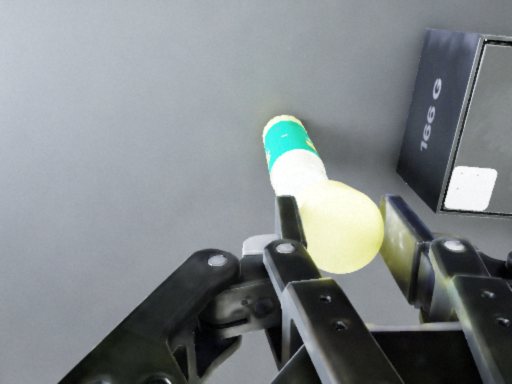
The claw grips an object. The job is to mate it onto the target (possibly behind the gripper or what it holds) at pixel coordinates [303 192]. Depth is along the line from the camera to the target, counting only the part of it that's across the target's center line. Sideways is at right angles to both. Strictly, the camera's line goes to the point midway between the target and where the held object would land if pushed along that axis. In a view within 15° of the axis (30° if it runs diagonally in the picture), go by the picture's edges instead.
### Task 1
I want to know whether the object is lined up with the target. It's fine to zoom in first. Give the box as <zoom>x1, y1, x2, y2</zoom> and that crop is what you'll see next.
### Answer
<zoom>250, 140, 430, 320</zoom>
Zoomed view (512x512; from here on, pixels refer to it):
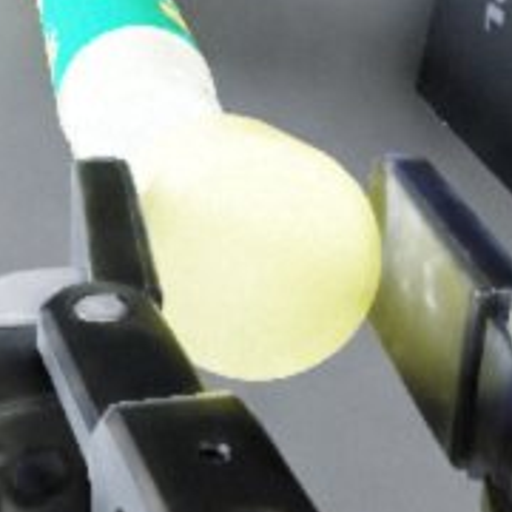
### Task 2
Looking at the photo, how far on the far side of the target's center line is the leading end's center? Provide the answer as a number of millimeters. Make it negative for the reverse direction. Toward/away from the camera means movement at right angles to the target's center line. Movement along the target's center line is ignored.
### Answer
-2.4
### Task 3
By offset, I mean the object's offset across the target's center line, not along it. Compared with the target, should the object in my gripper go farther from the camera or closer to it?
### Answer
It should go farther from the camera.
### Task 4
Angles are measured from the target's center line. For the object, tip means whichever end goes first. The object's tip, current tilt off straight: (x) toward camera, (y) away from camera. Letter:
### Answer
y
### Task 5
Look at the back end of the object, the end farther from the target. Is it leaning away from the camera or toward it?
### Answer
Toward it
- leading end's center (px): (220, 221)
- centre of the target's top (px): (153, 150)
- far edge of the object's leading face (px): (259, 318)
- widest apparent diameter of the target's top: 146 px
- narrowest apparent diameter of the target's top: 133 px
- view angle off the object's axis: 14 degrees
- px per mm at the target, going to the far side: 5.4
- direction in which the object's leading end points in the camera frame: [-0.02, -0.11, 0.99]
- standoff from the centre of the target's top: 39.1 mm
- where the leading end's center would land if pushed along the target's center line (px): (180, 126)
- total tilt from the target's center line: 15 degrees
